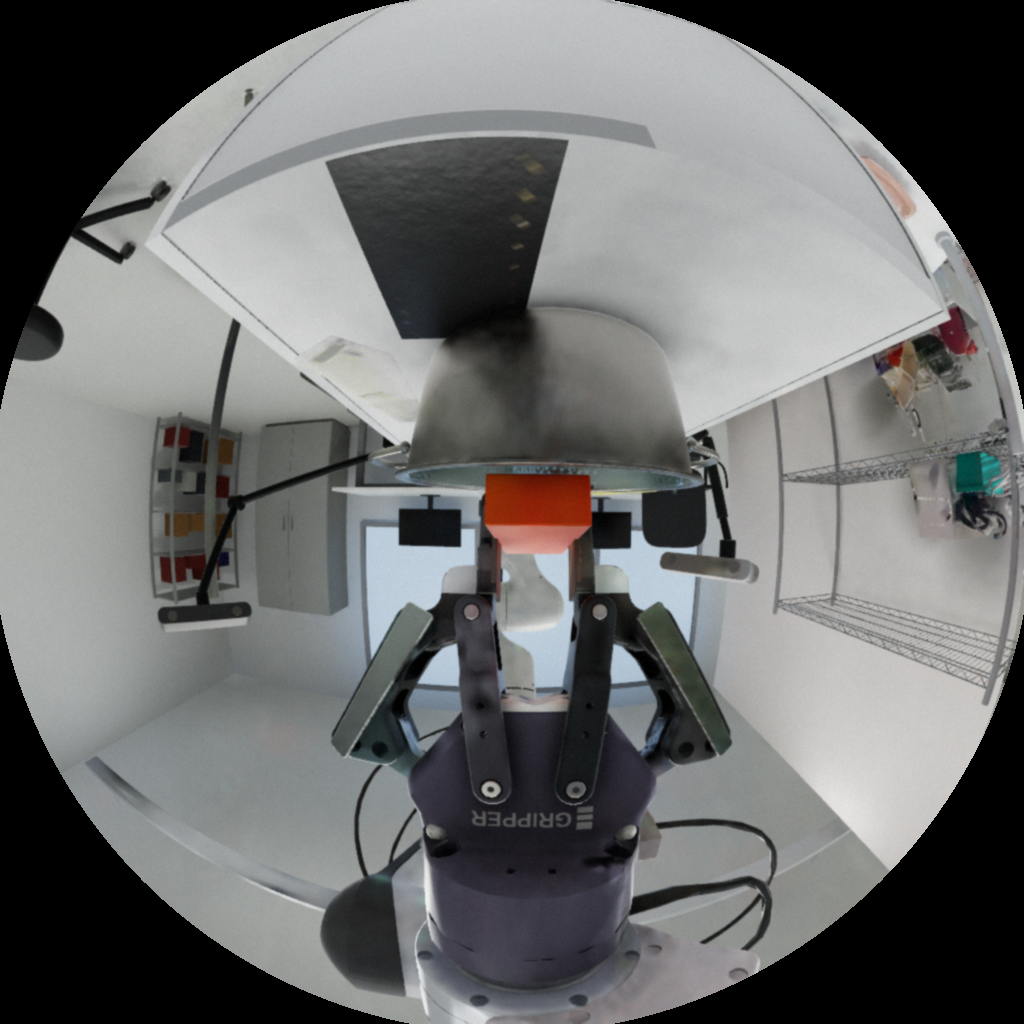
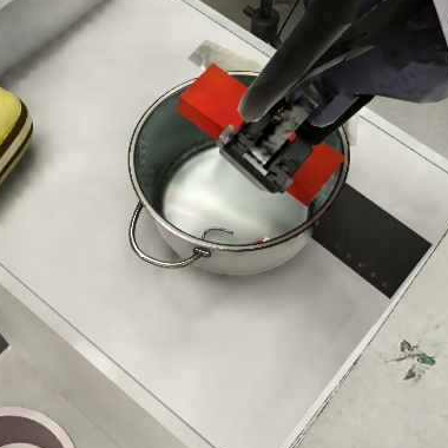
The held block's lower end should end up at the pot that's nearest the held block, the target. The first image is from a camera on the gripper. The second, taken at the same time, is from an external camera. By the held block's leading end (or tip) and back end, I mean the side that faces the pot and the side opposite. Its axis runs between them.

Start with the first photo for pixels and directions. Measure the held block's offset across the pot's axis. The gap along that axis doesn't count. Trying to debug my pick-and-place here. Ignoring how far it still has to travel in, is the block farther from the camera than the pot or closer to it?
Closer
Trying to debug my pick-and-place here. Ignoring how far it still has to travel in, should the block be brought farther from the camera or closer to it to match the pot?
Farther
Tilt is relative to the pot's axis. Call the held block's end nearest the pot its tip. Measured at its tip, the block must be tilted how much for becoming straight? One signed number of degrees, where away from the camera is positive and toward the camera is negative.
-11°
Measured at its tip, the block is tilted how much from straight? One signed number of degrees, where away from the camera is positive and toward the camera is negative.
+11°
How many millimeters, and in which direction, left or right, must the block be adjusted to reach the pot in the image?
5 mm, right
